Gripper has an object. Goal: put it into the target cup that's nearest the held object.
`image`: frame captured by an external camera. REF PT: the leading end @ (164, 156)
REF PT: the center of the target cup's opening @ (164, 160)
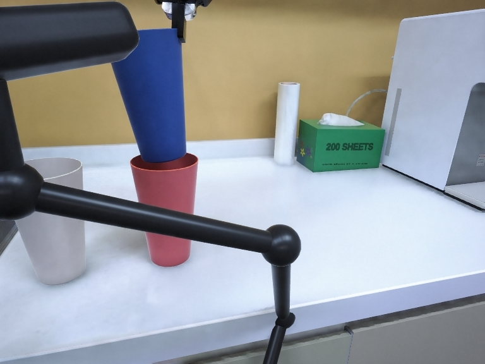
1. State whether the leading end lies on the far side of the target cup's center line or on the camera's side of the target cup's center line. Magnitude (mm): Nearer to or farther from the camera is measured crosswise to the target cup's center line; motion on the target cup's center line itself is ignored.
Hard to tell from this view: somewhere between 12.0 mm to the camera's side and 7.0 mm to the far side. I'd look again from closer, or from another side.

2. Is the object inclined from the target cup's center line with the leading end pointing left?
No

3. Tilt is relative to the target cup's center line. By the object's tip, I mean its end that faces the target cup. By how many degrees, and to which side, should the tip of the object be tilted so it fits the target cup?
6° to the left

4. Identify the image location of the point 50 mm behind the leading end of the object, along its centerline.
(158, 119)

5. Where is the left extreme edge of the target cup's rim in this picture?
(130, 161)

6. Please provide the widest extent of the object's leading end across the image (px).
44 px

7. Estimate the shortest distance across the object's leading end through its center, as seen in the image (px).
13 px

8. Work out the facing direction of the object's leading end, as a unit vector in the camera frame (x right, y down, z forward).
[0.08, 0.92, 0.39]

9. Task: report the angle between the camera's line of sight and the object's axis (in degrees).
73°

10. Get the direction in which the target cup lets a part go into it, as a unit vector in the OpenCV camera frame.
[-0.03, 0.93, 0.36]

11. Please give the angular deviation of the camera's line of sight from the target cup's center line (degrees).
73°

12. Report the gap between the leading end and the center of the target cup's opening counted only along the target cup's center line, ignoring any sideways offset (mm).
5.8 mm

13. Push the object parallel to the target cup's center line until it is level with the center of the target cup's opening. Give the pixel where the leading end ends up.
(164, 160)

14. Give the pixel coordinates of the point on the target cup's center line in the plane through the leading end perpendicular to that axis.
(164, 156)
